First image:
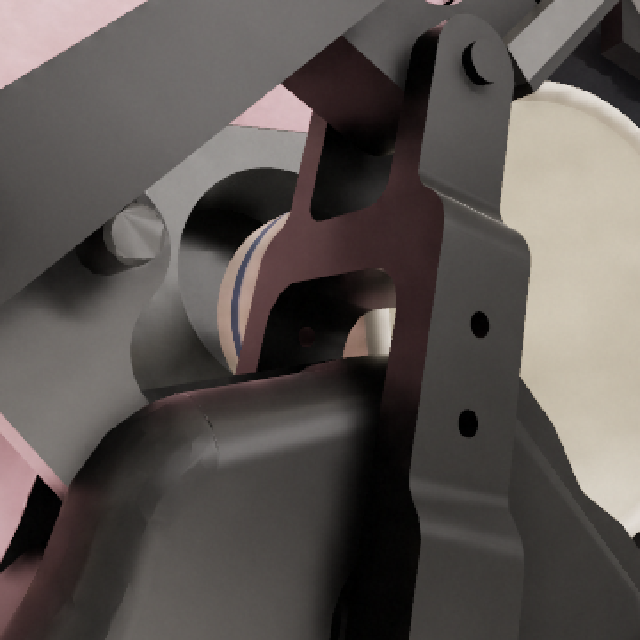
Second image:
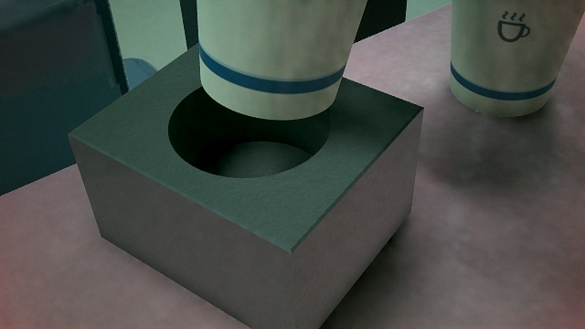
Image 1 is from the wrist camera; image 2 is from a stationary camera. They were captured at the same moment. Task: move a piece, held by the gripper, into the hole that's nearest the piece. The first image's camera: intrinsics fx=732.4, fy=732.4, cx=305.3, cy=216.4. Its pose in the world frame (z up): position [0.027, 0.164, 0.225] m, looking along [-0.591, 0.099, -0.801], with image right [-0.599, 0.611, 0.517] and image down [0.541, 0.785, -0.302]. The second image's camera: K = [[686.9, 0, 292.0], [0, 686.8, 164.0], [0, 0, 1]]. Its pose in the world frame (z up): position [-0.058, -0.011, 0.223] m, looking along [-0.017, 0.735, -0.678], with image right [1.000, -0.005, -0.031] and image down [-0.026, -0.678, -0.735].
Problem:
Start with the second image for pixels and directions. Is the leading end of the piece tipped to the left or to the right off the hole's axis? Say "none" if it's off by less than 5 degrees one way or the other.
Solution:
Left
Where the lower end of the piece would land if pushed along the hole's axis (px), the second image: x=270, y=104
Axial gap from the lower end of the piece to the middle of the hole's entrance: 10.4 mm
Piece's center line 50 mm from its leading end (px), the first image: x=435, y=312
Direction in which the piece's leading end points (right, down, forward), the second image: [-0.14, 0.80, 0.59]
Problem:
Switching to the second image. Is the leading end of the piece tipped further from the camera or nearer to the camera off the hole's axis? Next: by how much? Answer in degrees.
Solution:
Nearer, 5.6 degrees
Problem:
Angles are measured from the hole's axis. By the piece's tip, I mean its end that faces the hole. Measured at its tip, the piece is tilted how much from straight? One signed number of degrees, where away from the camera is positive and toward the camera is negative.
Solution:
-5.6°
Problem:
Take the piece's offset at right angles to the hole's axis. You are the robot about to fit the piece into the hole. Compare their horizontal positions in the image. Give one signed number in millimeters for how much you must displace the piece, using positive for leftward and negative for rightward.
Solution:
+8.3 mm
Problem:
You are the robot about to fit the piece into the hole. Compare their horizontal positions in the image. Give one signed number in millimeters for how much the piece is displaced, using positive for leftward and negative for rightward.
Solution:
-8.3 mm
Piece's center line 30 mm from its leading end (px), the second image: x=279, y=9
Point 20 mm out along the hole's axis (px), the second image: x=246, y=78
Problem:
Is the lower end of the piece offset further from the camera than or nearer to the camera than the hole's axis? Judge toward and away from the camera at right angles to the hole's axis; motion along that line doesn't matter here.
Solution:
Further
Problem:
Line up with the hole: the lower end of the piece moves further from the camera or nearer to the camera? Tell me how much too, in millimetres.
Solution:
Nearer, 9.3 mm
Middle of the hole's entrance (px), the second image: x=250, y=121
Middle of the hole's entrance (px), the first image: x=286, y=275
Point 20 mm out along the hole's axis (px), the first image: x=325, y=256
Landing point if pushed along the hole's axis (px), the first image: x=291, y=321
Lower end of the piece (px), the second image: x=269, y=83
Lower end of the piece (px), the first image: x=312, y=313
